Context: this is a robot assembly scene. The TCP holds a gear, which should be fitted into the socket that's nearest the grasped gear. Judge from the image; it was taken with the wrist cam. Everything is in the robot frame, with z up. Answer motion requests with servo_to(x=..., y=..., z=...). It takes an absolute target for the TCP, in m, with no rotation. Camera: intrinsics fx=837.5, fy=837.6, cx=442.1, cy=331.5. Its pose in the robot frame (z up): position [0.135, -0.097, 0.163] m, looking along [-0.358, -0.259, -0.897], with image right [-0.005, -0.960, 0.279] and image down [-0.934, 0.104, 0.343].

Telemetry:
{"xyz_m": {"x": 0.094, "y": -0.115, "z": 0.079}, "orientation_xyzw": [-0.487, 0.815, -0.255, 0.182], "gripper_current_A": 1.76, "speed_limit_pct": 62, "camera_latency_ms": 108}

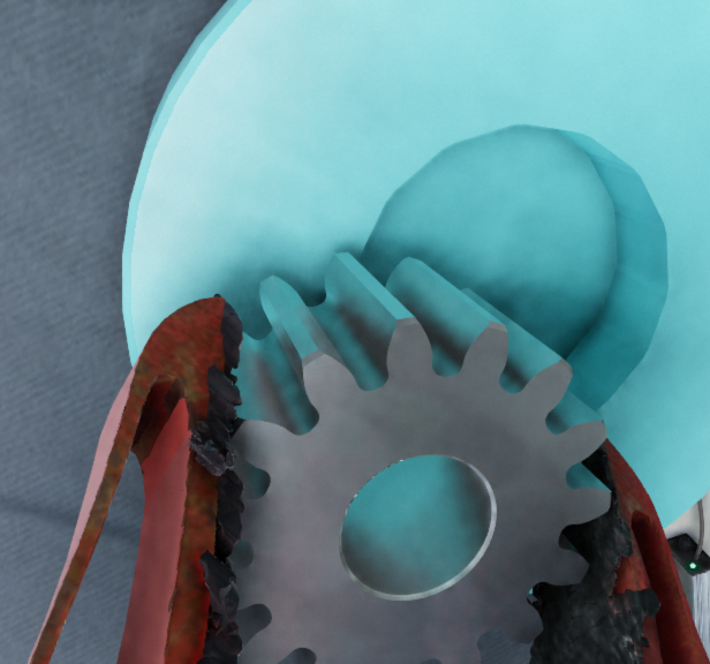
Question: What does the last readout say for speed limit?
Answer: 62%
